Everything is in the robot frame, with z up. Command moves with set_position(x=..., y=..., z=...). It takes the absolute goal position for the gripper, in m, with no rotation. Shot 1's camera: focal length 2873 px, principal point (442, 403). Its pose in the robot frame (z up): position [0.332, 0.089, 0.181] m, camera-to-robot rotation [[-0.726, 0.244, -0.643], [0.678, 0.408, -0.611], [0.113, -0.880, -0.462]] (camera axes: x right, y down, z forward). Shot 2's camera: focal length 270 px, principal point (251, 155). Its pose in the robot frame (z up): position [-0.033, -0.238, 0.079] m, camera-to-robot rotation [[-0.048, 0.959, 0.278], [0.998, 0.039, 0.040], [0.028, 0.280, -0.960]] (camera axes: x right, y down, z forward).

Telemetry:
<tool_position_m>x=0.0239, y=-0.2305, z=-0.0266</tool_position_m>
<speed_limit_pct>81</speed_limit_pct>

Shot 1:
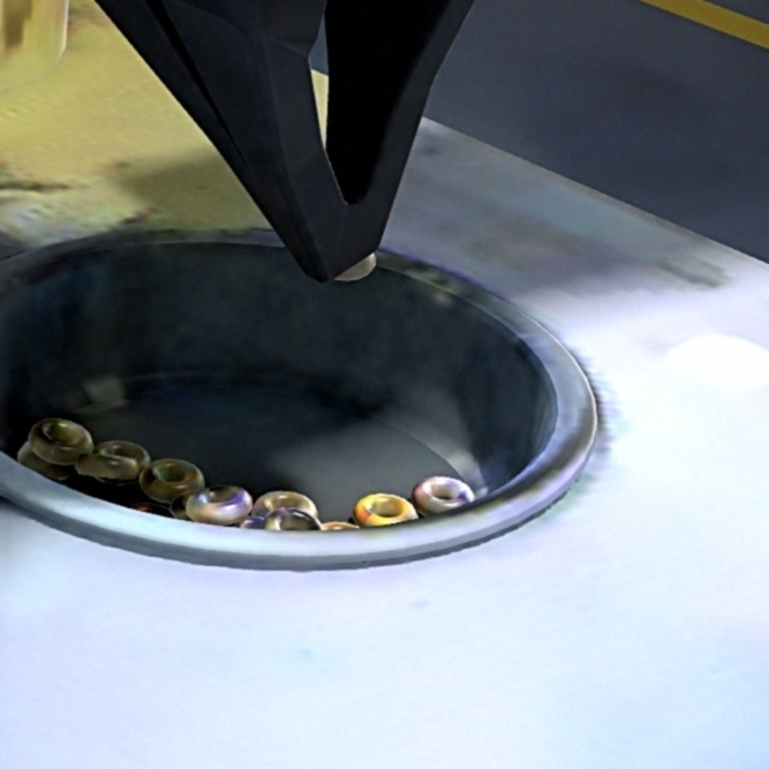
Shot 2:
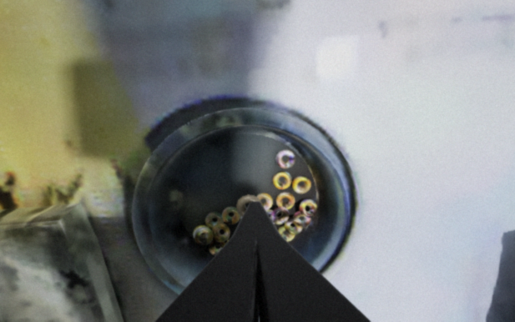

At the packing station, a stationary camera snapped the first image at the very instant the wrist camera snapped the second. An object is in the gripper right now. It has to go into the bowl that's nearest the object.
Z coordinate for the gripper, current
-0.0266 m
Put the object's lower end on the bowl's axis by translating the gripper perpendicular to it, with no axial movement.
set_position(x=0.0423, y=-0.2301, z=-0.0266)
